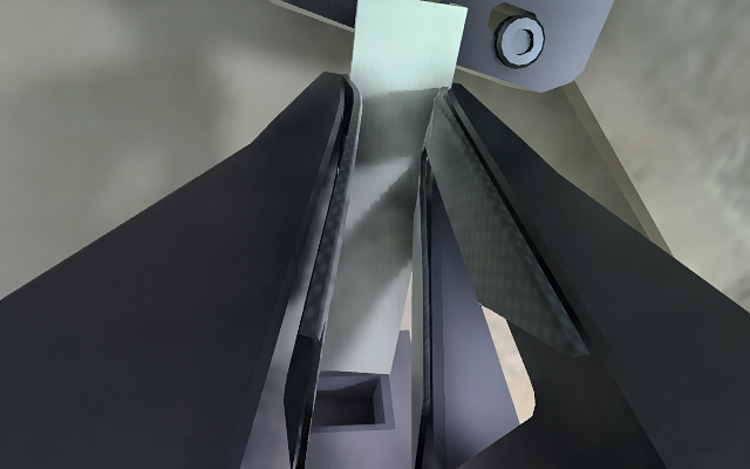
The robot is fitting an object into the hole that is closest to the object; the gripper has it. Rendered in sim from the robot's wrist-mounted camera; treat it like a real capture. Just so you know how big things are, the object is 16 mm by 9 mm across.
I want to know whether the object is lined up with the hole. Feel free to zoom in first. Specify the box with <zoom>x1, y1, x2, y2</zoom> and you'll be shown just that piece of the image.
<zoom>120, 49, 540, 469</zoom>
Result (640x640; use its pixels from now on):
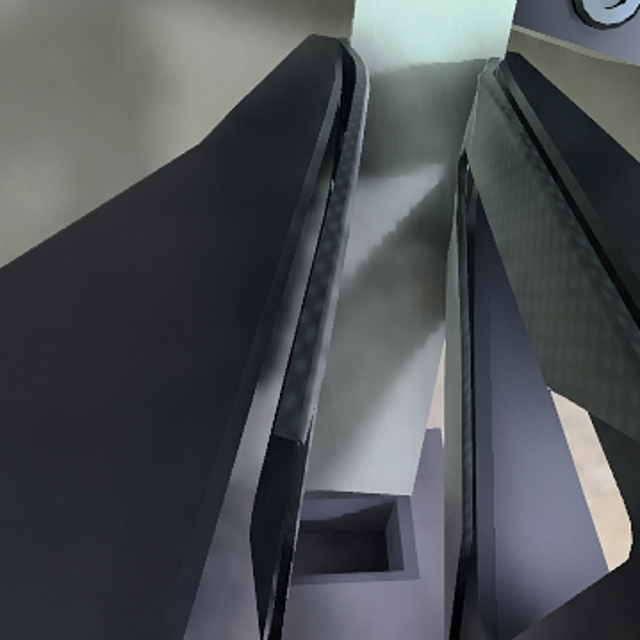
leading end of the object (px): (357, 469)
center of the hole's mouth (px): (340, 534)
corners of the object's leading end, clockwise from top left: (306, 445), (407, 452), (411, 495), (303, 488)
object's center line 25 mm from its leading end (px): (379, 333)
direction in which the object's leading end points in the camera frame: [-0.14, 0.86, 0.48]
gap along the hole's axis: 7.8 mm
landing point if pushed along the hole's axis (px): (352, 493)
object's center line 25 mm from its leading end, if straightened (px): (380, 374)
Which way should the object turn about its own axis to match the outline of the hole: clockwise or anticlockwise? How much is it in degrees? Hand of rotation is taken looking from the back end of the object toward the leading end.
5° anticlockwise
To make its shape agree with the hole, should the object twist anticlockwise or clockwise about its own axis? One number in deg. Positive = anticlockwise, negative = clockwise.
5
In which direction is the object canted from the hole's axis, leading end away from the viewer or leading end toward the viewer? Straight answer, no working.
toward
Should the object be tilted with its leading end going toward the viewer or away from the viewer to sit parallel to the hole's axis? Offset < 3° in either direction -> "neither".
away
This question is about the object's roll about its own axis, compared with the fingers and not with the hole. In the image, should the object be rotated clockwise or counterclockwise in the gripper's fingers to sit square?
clockwise
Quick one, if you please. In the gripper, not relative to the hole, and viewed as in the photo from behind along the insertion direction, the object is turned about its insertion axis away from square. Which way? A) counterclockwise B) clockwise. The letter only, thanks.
A
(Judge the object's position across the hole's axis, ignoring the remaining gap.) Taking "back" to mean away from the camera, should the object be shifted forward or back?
forward
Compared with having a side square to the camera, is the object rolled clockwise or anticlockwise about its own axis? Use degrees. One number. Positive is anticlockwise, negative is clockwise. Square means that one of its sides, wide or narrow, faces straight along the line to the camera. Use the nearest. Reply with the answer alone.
7
